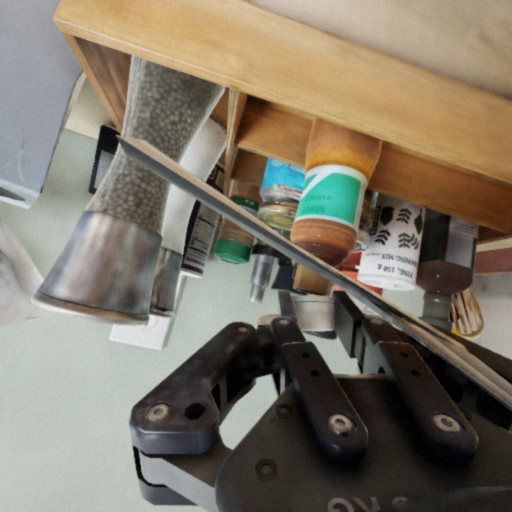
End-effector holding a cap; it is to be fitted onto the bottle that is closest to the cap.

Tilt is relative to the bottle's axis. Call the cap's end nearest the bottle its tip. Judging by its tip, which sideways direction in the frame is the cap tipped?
Left
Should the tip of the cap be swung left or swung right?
It should be swung right.
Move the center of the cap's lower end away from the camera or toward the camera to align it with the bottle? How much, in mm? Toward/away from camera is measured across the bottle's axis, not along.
Can't tell exactly from this view: somewhere between 1.0 mm away and 28.0 mm away. I'd look again from closer, or from another side.
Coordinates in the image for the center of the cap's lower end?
(309, 297)
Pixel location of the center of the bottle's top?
(311, 292)
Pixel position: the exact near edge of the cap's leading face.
(309, 295)
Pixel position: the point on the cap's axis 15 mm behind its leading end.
(309, 322)
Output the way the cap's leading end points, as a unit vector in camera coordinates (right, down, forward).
[0.01, -0.97, 0.22]
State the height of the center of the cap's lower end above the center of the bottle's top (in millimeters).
4.6 mm
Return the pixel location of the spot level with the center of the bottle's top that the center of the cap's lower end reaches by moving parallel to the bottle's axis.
(310, 289)
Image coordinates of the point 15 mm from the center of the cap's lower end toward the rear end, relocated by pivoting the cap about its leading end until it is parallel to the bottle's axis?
(304, 321)
